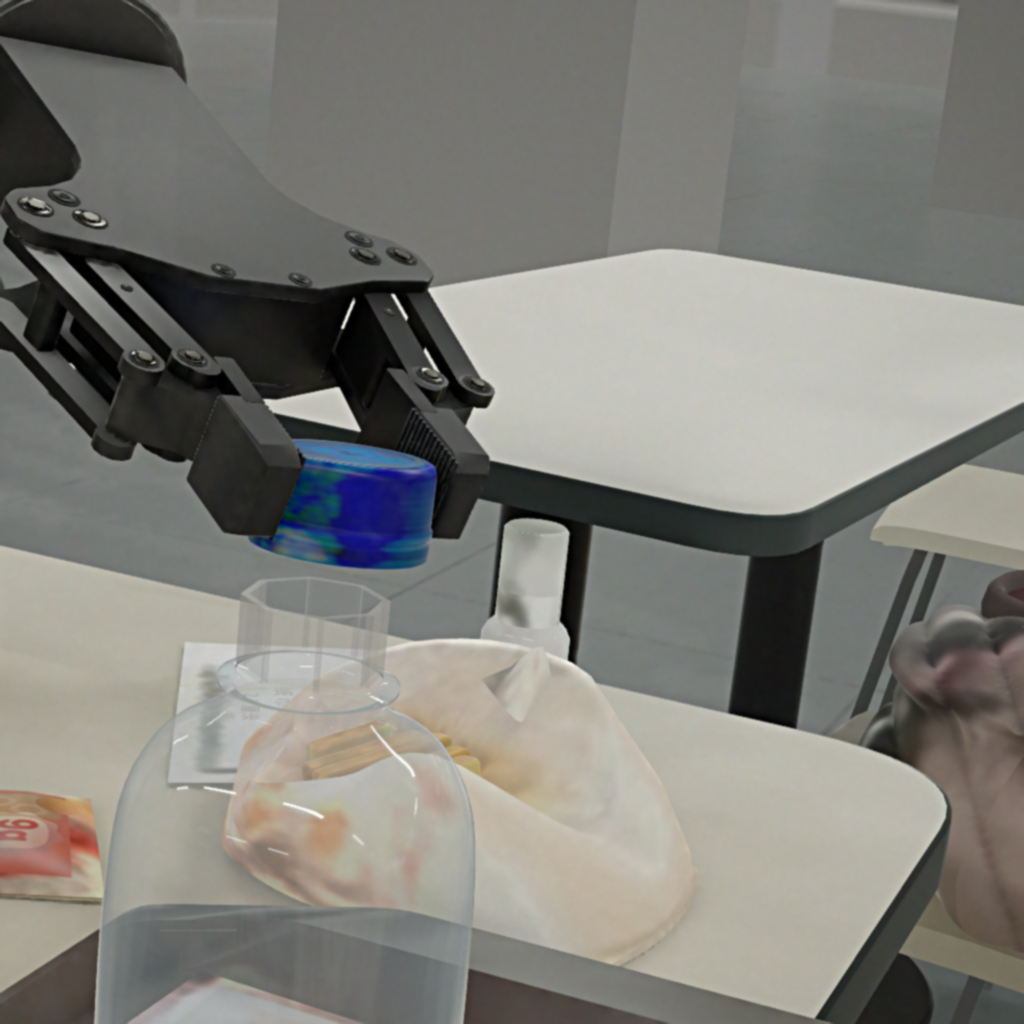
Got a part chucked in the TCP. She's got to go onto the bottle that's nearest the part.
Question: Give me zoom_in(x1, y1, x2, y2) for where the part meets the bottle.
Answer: zoom_in(180, 410, 460, 690)
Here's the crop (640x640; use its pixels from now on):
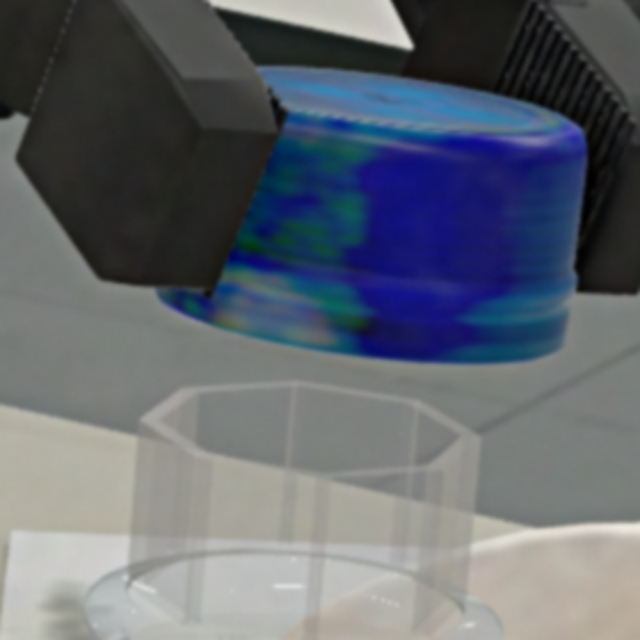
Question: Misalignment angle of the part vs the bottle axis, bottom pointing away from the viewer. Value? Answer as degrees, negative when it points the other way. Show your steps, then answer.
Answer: Bottom at (360, 321)
10 mm back along its center line: (377, 192)
If it were straight, that would be at (371, 193)
The difference has a component of 2.7 px away from the viewer
At about 3.11 px/mm, that's 2.7 / 3.11 = 0.9 mm
Its rear end leans asin(0.9 / 10) = 5° that way, so its bottom points toward the viewer
Answer: -5
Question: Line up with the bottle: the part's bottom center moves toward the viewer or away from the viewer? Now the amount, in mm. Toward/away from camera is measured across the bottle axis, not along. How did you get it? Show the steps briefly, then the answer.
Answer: Bottom at (360, 321), bottle at (311, 428)
Gap along the axis ≈ 9.5 mm
Pushed straight on, it lands at (349, 440)
Its miss has a component of 8.9 px toward the viewer
Scale that way ≈ 3.67 px/mm
Offset = 8.9 / 3.67 = 2.4 mm
Answer: away, 2.4 mm
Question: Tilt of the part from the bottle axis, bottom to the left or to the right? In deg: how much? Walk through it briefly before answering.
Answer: Bottom at (360, 321)
10 mm back along its center line: (377, 192)
If it were straight, that would be at (371, 193)
The difference has a component of 6.1 px to the right
At about 13.26 px/mm, that's 6.1 / 13.26 = 0.5 mm
Its rear end leans asin(0.5 / 10) = 3° that way, so its bottom points to the left
Answer: left, 3 degrees
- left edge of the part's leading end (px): (153, 294)
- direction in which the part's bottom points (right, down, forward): [-0.14, 0.98, 0.15]
